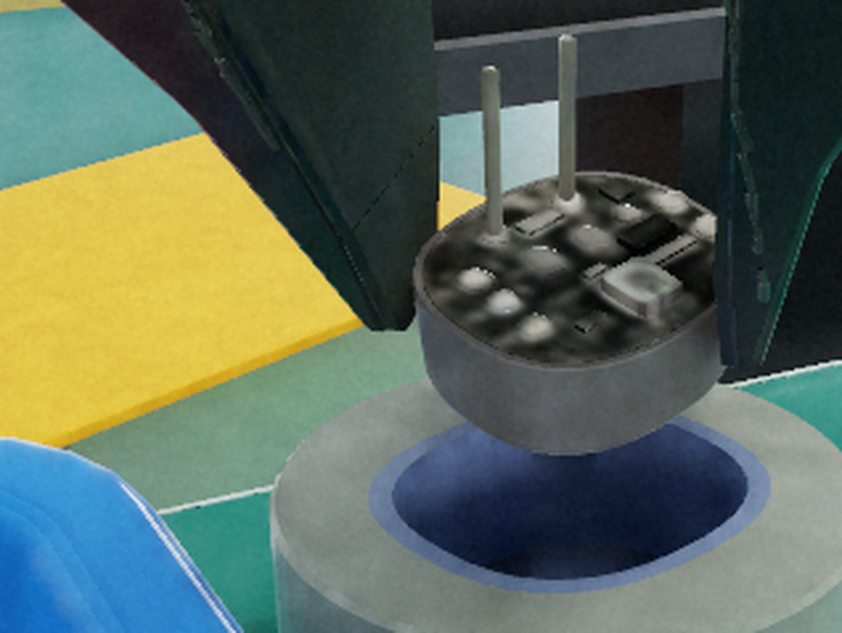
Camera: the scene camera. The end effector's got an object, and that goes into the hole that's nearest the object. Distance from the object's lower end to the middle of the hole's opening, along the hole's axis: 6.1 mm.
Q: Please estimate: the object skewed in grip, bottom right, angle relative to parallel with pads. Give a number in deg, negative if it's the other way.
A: -0.4
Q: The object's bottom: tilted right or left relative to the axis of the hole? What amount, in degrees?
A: 0.4 degrees right
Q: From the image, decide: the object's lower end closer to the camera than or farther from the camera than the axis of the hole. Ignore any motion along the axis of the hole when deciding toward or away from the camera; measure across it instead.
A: farther
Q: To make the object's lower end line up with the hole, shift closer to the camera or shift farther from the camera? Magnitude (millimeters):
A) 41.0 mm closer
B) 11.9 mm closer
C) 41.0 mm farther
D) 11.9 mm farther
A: B
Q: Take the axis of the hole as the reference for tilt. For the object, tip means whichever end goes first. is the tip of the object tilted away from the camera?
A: yes
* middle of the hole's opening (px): (572, 486)
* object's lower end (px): (580, 359)
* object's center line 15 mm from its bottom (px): (581, 216)
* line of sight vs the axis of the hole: 61.0 degrees
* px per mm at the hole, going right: 12.0
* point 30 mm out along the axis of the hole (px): (577, 138)
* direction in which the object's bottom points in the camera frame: [-0.03, 0.73, 0.68]
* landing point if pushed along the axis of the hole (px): (579, 421)
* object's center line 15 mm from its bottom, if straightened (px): (582, 196)
